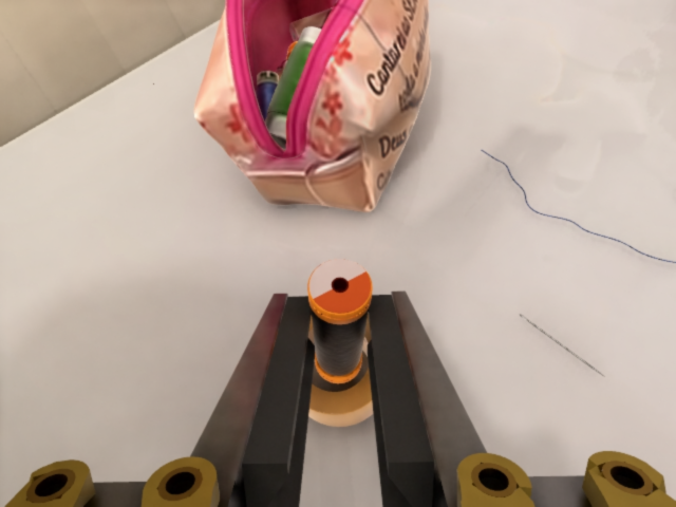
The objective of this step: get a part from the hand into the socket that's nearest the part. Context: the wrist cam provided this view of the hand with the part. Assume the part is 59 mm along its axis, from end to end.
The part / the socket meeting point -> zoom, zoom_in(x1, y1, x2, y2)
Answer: zoom_in(200, 210, 420, 430)
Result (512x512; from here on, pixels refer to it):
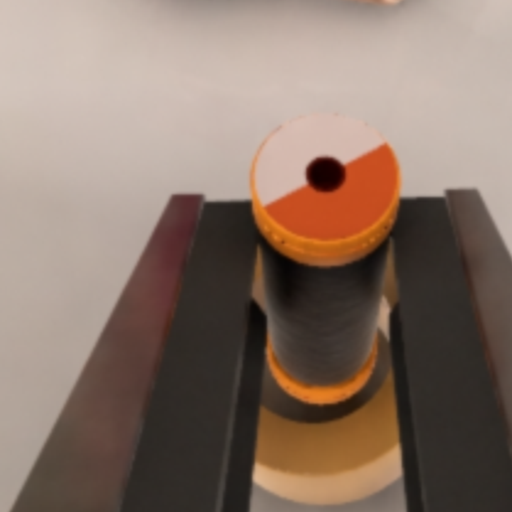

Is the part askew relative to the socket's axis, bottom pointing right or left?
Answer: Left

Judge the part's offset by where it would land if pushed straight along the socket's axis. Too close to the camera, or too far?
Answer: Too close.

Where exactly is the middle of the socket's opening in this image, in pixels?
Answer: [312, 336]

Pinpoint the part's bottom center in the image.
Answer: [321, 351]

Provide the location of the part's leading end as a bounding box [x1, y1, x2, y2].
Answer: [267, 300, 375, 405]

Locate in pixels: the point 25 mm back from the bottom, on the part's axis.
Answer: [323, 289]

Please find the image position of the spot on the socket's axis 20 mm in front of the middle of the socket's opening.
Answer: [299, 291]

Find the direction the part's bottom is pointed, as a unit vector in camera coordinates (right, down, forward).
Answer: [-0.01, 0.55, 0.84]

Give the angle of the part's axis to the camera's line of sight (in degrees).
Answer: 20

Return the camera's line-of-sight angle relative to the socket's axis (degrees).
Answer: 20

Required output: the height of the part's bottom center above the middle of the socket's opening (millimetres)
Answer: 2.7

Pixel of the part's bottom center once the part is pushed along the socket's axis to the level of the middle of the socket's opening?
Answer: [323, 356]

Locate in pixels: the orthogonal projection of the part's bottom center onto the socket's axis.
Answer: [310, 331]
